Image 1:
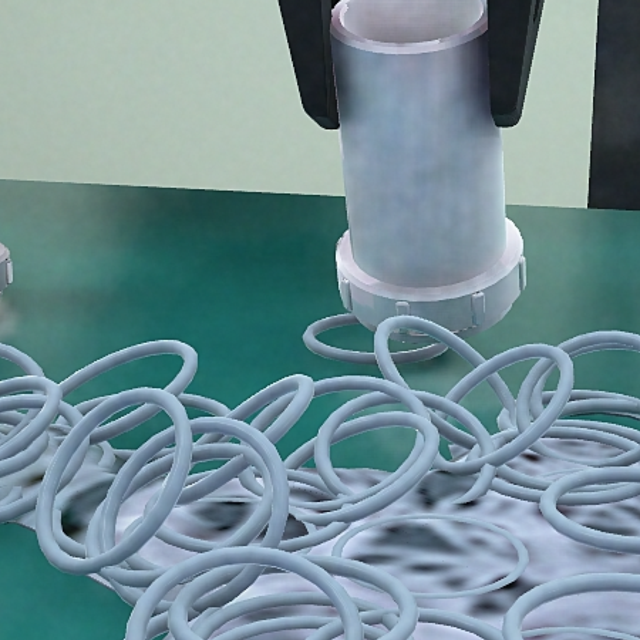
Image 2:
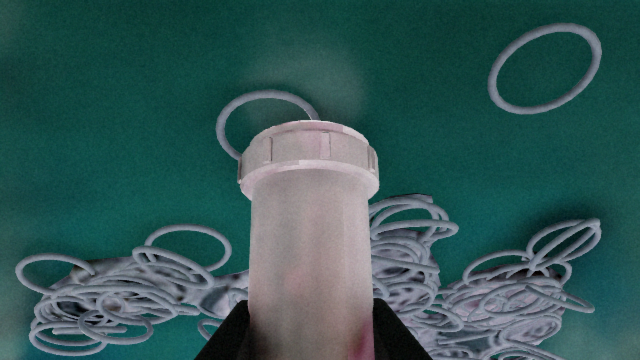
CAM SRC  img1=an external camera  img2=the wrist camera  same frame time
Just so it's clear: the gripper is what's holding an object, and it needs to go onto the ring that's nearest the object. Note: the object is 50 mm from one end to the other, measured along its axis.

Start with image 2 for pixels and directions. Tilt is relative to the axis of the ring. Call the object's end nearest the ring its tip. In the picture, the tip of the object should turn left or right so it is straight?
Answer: left
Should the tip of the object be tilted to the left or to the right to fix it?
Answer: The tip should be tilted to the left.
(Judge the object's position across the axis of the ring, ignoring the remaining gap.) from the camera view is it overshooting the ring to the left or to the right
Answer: to the right
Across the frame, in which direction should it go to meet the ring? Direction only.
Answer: left
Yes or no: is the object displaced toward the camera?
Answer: Yes
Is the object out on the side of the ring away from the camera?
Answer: No
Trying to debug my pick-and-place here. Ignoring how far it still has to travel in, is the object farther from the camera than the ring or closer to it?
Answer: Closer
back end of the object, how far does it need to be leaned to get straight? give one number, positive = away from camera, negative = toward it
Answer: -18.5°
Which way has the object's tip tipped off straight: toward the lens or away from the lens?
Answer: Toward the lens, by 18.5°.
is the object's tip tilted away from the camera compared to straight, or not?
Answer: no
